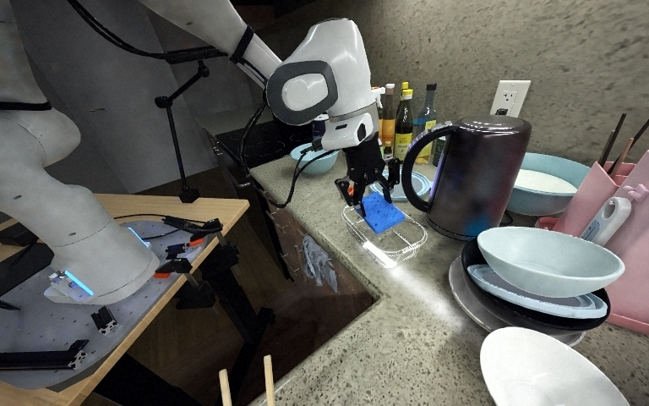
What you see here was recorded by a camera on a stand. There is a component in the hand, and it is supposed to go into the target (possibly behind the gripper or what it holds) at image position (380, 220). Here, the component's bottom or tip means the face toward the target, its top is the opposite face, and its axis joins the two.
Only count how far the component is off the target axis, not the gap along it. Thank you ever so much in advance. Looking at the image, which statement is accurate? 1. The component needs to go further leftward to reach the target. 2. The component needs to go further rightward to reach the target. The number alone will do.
2
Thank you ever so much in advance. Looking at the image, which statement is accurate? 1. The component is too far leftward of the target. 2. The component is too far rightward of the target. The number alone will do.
1
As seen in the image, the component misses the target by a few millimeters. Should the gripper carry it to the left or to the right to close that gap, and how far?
To the right, 8 mm
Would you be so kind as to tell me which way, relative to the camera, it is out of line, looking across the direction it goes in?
Away from the camera
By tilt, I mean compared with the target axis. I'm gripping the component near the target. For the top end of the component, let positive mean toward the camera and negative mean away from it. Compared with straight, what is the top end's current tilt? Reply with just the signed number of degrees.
6
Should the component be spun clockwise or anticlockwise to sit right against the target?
anticlockwise
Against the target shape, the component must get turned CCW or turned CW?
CCW
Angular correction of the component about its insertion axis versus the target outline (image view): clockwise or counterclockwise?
counterclockwise
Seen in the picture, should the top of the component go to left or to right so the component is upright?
right
